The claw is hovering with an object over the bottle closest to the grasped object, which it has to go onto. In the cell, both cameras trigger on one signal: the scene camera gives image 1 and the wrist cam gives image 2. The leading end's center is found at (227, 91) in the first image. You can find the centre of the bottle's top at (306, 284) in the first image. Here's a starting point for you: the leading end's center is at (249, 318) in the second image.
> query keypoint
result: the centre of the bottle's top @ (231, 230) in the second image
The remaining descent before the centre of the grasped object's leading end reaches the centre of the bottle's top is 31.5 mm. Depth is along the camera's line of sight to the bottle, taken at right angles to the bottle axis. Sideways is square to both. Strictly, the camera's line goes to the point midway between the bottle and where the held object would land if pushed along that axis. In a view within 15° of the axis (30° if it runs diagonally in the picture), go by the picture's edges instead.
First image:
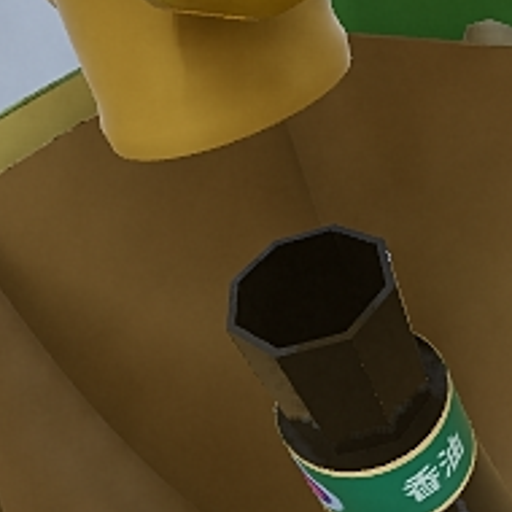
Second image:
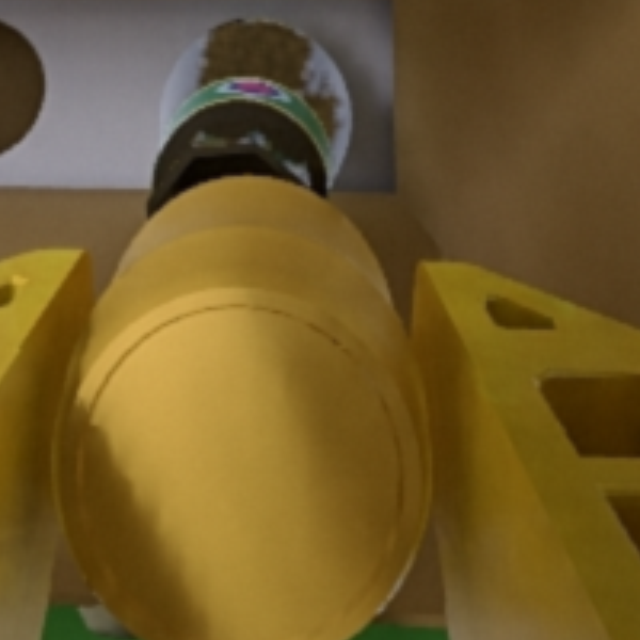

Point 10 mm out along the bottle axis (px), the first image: (285, 235)
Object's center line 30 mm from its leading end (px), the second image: (240, 451)
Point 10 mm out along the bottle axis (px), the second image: (227, 248)
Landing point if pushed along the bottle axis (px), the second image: (256, 246)
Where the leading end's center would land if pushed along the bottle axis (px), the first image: (301, 266)
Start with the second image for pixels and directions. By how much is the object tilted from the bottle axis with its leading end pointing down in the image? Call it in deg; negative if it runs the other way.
-1
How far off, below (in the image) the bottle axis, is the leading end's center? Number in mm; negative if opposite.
2.4
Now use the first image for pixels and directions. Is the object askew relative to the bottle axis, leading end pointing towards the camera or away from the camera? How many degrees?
Towards, 1°
